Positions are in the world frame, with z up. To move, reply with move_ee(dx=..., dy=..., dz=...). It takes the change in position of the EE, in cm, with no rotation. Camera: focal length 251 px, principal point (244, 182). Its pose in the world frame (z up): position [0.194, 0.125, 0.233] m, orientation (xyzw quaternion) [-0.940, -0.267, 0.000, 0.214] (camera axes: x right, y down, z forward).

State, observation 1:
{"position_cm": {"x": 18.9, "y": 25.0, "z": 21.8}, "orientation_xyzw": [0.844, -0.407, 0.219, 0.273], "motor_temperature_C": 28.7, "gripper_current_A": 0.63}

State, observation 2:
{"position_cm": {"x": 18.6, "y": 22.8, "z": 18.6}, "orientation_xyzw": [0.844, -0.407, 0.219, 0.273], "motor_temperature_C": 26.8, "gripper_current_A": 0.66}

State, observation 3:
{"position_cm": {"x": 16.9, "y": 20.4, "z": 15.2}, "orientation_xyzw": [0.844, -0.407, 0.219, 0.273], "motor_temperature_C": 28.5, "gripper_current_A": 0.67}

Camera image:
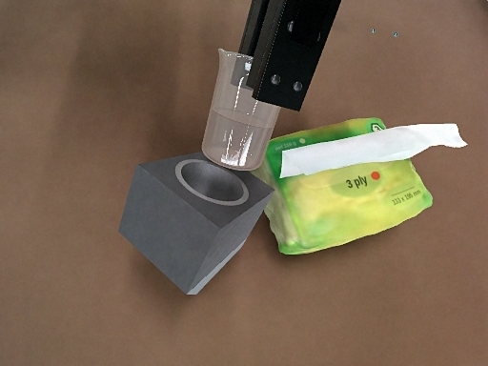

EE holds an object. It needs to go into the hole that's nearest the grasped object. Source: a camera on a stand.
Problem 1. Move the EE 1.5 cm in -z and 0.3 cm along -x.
move_ee(dx=-0.3, dy=0.0, dz=-1.5)

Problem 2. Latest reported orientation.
[0.844, -0.407, 0.219, 0.273]

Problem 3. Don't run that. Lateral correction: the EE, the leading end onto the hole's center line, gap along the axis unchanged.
move_ee(dx=-0.4, dy=-0.1, dz=0.0)
